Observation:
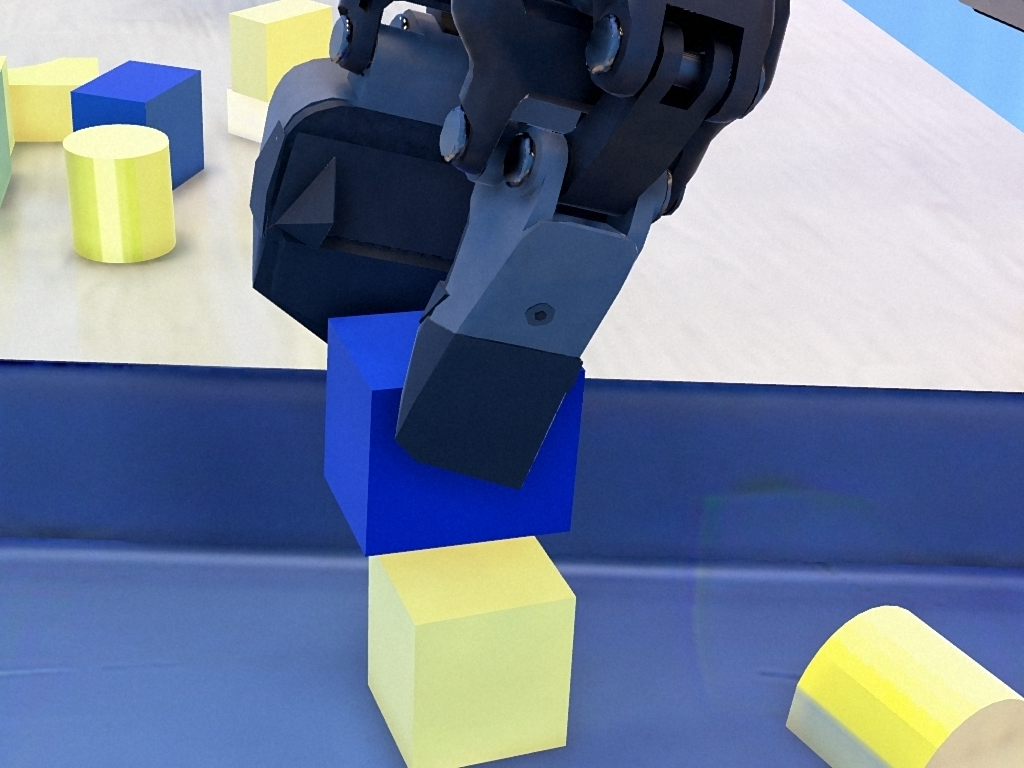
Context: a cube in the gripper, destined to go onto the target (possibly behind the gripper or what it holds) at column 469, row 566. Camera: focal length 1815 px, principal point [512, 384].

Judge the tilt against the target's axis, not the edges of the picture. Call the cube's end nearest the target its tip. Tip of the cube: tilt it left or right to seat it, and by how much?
Right by 2°
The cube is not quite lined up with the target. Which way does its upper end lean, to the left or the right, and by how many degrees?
To the right, 2°
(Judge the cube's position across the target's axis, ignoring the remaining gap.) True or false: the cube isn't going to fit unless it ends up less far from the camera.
True
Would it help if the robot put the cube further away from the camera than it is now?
No
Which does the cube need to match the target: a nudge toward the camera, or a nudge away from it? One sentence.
It needs a nudge toward the camera.
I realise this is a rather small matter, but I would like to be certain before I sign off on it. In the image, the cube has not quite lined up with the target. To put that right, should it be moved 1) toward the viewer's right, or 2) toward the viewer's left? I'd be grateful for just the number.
1
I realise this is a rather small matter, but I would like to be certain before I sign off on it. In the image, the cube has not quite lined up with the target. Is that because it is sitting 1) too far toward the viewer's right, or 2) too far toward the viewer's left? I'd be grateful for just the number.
2
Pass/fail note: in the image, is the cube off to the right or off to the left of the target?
Off to the left
